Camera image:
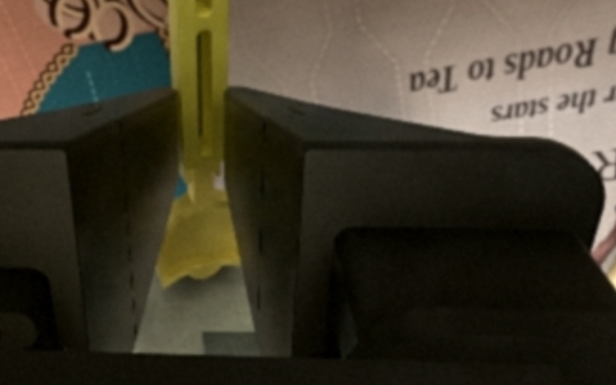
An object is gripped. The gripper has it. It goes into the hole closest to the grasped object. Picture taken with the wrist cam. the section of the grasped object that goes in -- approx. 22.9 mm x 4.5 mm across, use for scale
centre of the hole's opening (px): [257, 344]
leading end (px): [202, 271]
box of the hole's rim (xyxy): [199, 331, 317, 359]
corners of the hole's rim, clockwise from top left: [201, 331], [315, 332], [317, 359], [199, 356]
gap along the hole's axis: 8.3 mm
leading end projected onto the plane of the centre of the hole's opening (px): [205, 295]
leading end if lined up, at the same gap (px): [256, 320]
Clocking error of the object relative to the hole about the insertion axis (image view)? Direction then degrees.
CCW 23 deg
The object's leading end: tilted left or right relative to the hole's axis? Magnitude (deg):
4° left
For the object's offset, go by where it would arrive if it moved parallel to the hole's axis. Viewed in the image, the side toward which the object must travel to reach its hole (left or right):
Right
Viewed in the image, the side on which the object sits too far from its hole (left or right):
Left
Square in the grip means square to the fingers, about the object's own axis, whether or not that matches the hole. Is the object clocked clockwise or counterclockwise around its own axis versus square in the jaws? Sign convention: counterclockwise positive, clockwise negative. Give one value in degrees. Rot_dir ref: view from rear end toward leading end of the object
21
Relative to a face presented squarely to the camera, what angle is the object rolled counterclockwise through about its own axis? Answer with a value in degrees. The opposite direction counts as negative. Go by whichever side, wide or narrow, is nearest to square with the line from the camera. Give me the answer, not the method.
19
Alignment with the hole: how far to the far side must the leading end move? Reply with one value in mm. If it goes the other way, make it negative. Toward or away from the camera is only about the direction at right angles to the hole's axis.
-15.4
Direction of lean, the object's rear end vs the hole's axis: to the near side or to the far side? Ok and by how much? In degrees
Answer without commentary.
1° to the near side
